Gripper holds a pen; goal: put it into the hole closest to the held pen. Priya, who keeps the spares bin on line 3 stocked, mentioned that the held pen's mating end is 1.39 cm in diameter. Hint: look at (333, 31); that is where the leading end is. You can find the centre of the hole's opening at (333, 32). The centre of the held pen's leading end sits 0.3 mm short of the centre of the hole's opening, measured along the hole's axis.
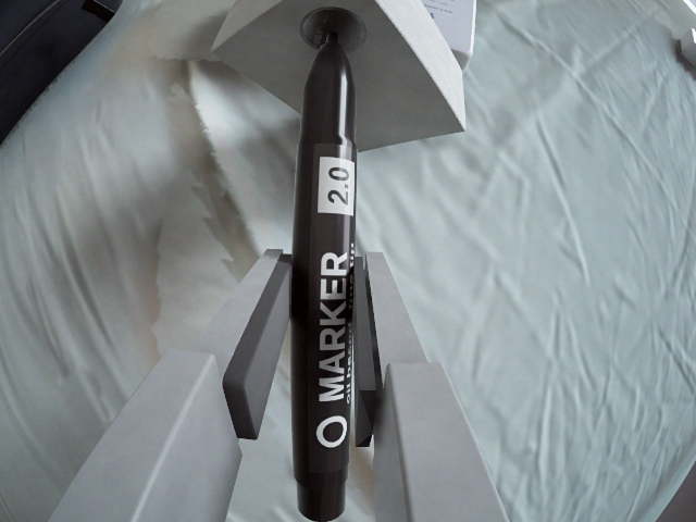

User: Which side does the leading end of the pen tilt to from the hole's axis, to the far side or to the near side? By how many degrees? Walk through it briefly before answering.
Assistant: If it were straight, the pen would be seen about 41° from end-on
It's seen about 49° from end-on
Its tail end leans 49 - 41 = 8° to the far side, so its leading end points to the near side
=> near side, 8°
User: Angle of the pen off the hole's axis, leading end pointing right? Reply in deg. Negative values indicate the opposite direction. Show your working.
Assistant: Leading end at (333, 31)
50 mm back along its center line: (325, 195)
If it were straight, that would be at (302, 183)
The difference has a component of 25.0 px right
At about 4.35 px/mm, that's 25.0 / 4.35 = 5.7 mm
Its tail end leans asin(5.7 / 50) = 7° that way, so its leading end points left
=> -7
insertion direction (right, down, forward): [0.11, -0.98, 0.18]
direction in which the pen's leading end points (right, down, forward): [0.02, -1.00, 0.03]
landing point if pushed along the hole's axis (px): (333, 31)
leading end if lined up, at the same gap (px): (332, 32)
